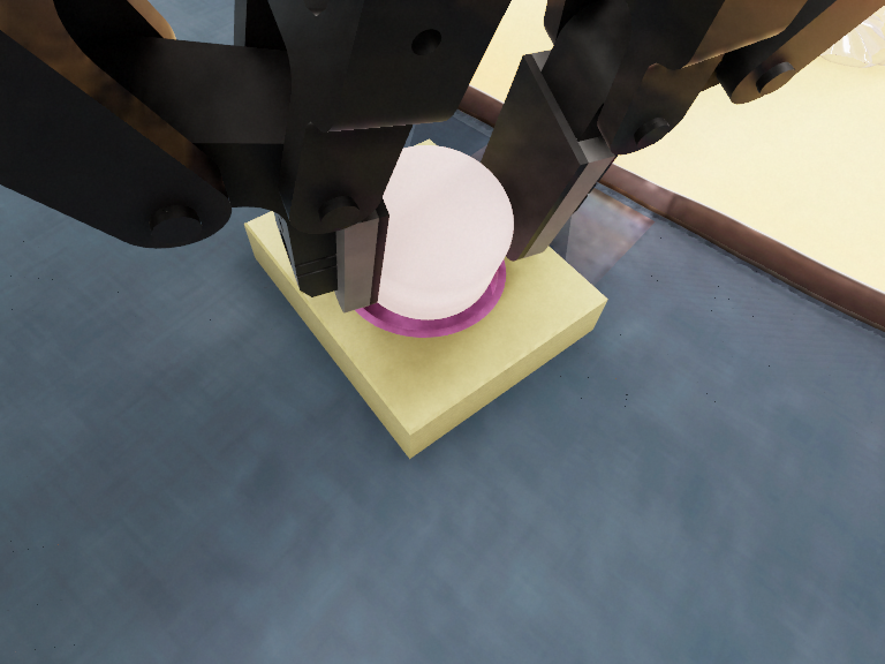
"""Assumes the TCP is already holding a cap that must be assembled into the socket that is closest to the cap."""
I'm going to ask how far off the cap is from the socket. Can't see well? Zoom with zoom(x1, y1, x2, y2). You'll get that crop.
zoom(280, 110, 580, 410)
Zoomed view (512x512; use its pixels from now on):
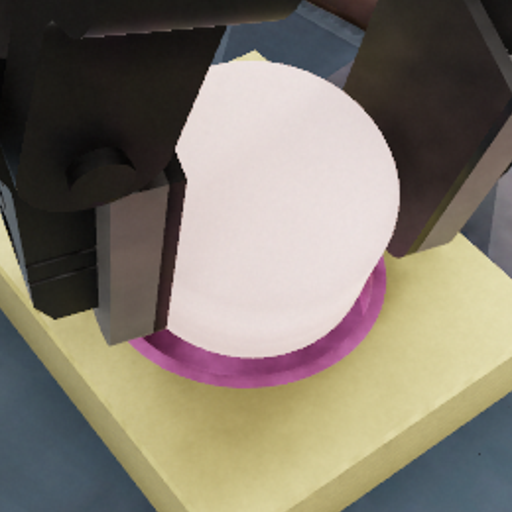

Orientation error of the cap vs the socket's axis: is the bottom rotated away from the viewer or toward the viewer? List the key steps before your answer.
Bottom at [245, 241]
10 mm back along its center line: [257, 204]
If it were straight, that would be at [247, 186]
The difference has a component of 14.9 px toward the viewer
At about 6.11 px/mm, that's 14.9 / 6.11 = 2.4 mm
Its tail end leans asin(2.4 / 10) = 14° that way, so its bottom points away from the viewer
Answer: Away

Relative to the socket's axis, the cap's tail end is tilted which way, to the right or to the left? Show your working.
Bottom at [245, 241]
10 mm back along its center line: [257, 204]
If it were straight, that would be at [247, 186]
The difference has a component of 10.1 px to the right
At about 8.37 px/mm, that's 10.1 / 8.37 = 1.2 mm
Its tail end leans asin(1.2 / 10) = 7° that way, so its bottom points to the left
Answer: Right
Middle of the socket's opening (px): [243, 267]
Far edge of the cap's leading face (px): [253, 135]
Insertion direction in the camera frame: [-0.06, 0.55, 0.83]
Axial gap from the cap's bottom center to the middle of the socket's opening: 4.8 mm
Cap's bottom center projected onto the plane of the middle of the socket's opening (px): [244, 265]
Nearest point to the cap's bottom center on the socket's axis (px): [244, 243]
